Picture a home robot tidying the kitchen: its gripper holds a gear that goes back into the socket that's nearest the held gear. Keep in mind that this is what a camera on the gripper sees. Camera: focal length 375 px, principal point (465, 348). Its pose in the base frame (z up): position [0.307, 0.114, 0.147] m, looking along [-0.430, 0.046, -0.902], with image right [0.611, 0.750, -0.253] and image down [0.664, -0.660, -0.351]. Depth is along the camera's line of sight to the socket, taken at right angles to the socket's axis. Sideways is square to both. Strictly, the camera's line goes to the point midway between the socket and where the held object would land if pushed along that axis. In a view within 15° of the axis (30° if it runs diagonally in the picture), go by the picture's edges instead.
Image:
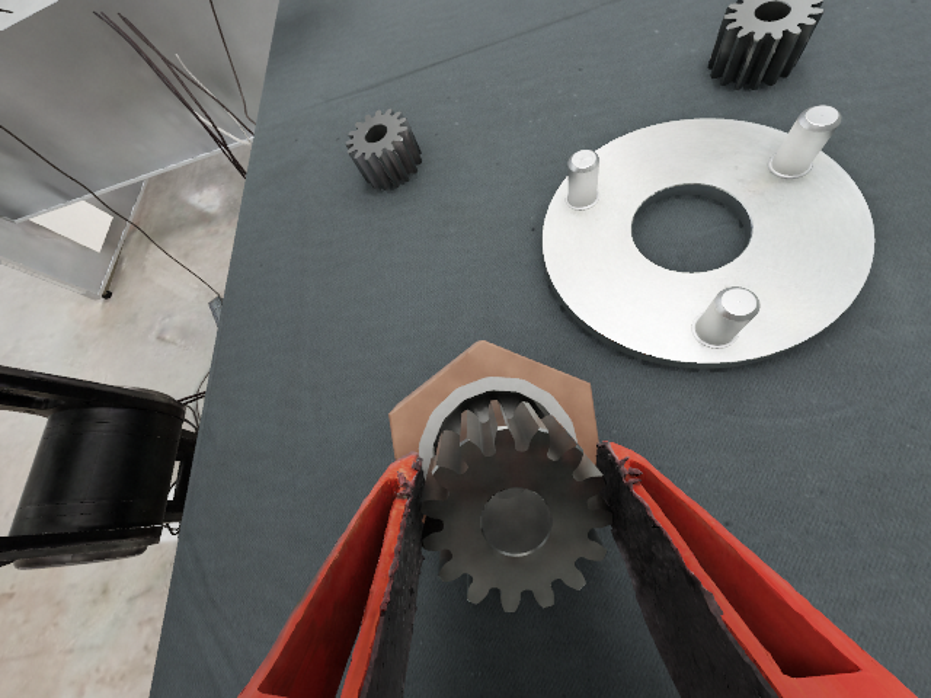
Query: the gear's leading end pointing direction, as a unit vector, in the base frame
[-0.48, 0.11, -0.87]
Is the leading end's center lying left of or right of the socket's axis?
Left
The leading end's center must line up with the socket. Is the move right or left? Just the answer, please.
Right
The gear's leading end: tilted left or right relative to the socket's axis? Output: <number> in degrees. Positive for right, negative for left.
6
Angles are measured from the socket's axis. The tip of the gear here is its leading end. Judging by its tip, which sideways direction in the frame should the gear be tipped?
Left
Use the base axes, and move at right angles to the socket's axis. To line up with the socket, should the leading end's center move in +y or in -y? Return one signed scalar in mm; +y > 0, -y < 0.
0.8
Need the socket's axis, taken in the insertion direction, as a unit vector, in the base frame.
[-0.46, 0.00, -0.89]
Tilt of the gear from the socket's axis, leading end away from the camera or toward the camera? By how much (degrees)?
3° toward
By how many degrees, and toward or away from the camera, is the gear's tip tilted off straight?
3 degrees, toward the camera.
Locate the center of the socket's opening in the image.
(499, 457)
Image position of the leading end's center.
(504, 472)
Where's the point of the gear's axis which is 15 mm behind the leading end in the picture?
(510, 498)
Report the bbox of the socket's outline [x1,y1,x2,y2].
[432, 390, 566, 524]
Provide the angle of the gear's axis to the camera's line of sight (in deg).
24
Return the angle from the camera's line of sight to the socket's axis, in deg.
18
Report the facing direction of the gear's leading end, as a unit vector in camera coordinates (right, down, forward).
[0.01, -0.09, 1.00]
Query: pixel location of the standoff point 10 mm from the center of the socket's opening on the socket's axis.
(504, 467)
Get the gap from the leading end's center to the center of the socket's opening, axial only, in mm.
13.0
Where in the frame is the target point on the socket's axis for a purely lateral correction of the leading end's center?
(506, 470)
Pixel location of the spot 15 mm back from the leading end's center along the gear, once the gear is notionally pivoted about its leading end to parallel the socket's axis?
(514, 492)
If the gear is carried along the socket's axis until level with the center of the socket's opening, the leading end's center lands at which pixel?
(498, 459)
